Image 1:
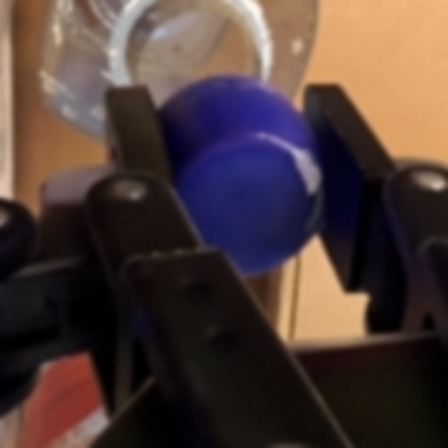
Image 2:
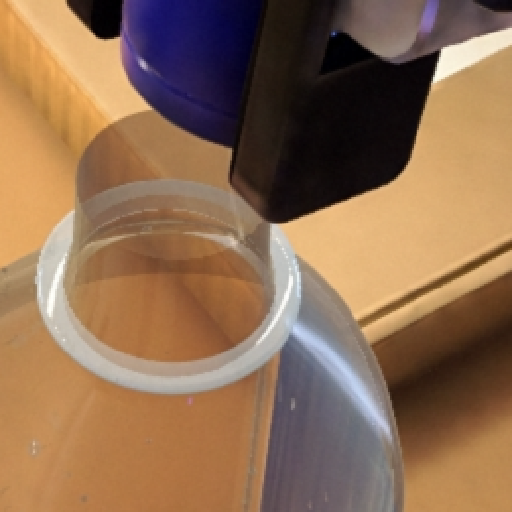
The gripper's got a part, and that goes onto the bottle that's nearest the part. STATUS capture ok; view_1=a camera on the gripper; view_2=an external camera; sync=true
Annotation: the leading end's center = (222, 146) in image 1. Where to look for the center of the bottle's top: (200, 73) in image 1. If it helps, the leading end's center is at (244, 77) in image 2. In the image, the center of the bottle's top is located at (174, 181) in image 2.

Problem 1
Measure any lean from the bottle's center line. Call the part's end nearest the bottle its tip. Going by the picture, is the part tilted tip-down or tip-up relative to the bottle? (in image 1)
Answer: tip-up

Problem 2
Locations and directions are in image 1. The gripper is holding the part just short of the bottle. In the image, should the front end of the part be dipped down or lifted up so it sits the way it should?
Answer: down

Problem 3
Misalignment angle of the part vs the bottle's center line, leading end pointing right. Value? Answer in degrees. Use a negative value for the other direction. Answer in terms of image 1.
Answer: -4

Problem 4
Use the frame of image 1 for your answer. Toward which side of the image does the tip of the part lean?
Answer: Left

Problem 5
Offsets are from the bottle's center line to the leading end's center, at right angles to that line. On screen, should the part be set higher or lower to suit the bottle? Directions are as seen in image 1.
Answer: higher

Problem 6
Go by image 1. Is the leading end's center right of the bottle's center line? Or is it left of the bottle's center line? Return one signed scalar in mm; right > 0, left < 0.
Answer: 3.6

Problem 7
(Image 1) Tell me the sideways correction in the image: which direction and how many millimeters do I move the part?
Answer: Left, 3.6 mm
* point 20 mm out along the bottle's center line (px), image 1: (213, 98)
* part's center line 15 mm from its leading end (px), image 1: (239, 190)
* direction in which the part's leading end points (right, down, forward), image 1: [-0.04, -0.45, 0.89]
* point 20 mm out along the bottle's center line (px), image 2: (180, 54)
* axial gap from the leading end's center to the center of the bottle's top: 7.5 mm
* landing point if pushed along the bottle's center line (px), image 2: (240, 123)
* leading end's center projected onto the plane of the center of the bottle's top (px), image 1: (217, 135)

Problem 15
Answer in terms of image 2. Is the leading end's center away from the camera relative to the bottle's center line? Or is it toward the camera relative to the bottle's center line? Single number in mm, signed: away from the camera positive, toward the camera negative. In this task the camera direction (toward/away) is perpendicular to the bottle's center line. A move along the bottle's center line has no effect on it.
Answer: 9.8

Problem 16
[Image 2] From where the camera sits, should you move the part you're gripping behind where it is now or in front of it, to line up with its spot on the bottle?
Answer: In front
